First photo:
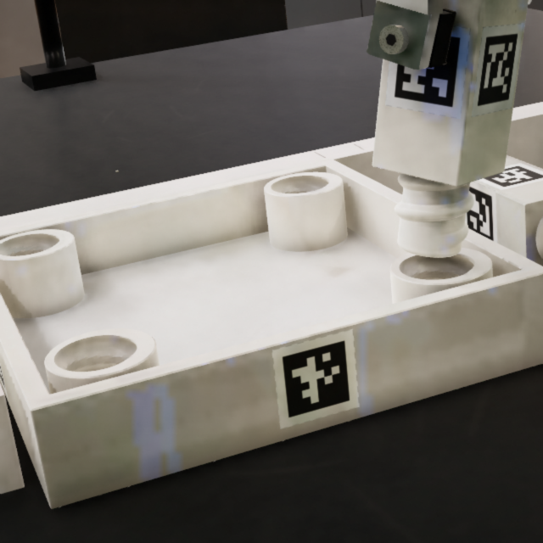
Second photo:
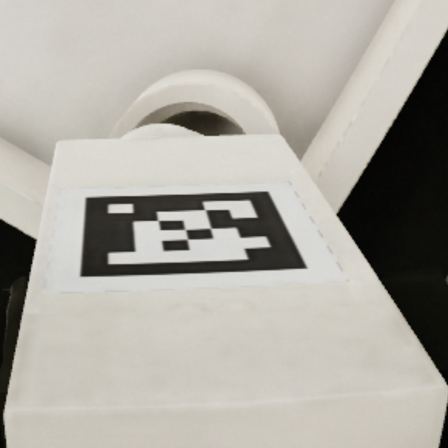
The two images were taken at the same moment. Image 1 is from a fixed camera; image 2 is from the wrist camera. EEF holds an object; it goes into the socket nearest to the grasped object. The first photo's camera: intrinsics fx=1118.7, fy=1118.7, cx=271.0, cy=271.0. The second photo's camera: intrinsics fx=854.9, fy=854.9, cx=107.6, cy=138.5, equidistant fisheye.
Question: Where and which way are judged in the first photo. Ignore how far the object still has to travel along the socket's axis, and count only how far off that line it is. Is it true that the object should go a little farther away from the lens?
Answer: Yes

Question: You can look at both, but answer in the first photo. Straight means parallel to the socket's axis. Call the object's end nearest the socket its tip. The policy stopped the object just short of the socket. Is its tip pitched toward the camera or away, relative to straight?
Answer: Its tip is pitched toward the camera.

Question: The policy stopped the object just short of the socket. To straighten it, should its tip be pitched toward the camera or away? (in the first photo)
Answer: Its tip should be pitched away from the camera.

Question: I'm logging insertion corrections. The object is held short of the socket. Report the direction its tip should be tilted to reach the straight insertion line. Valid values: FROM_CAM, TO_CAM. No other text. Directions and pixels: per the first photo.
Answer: FROM_CAM

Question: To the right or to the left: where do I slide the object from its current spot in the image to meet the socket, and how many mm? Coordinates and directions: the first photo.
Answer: To the right, 2.2 mm

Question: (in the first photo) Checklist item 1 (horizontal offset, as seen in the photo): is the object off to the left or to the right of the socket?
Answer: Left

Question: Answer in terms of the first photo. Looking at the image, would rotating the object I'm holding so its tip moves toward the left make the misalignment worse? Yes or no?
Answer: Yes

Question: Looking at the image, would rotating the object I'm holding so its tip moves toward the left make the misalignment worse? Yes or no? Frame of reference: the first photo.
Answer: Yes
